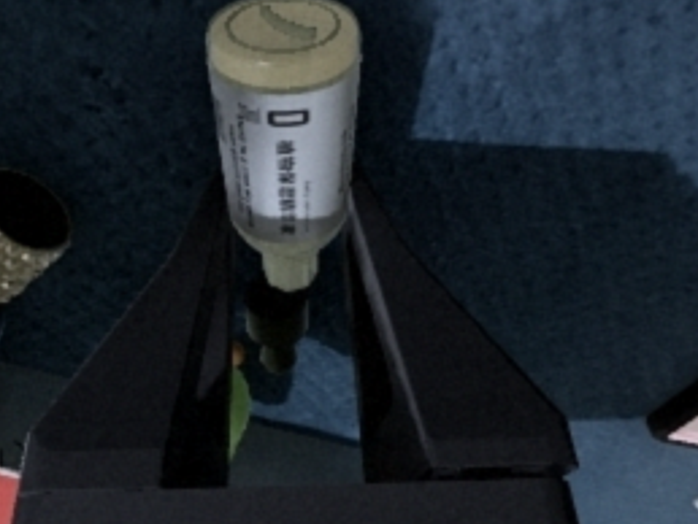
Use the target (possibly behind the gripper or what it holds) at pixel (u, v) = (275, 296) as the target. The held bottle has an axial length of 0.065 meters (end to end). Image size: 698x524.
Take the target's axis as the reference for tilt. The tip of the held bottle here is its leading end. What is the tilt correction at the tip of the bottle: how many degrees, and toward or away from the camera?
7° toward the camera
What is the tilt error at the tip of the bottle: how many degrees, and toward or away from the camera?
7° away from the camera
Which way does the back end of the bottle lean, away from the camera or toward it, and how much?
Toward the camera, 7 degrees.
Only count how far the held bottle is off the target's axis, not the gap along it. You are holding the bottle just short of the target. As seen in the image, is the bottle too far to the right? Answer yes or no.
Yes
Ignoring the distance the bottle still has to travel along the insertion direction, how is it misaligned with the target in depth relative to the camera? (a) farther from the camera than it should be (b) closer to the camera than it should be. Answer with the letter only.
b
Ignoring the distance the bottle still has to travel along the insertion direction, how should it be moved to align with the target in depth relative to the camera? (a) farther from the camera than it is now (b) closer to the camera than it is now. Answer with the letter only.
a
